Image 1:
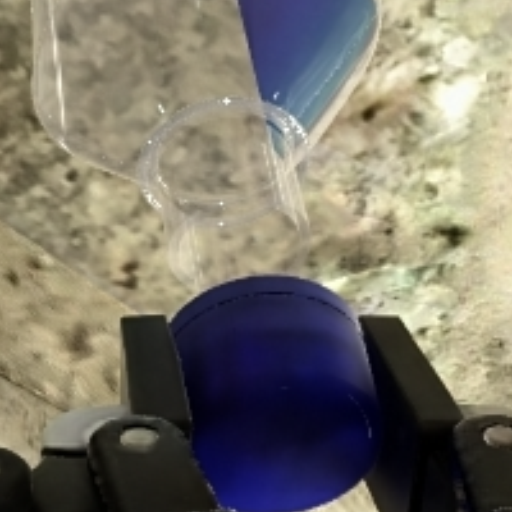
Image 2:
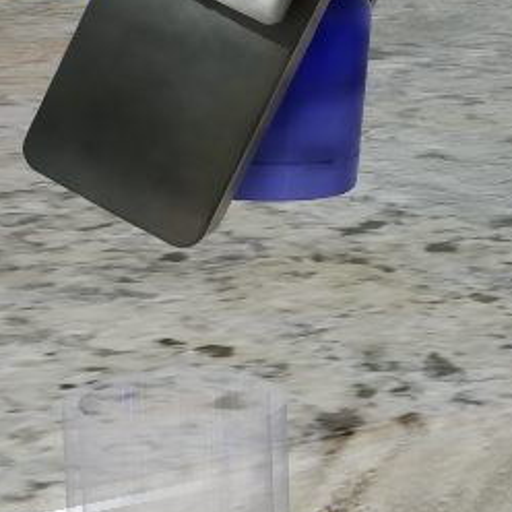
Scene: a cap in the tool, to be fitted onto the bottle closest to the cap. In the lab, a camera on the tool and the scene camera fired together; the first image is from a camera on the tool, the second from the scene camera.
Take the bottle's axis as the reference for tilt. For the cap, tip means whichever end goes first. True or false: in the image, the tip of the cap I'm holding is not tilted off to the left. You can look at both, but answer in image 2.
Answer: False
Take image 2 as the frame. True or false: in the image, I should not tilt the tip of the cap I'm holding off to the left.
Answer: True
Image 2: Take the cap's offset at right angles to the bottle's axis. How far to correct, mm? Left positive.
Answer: 5.5 mm
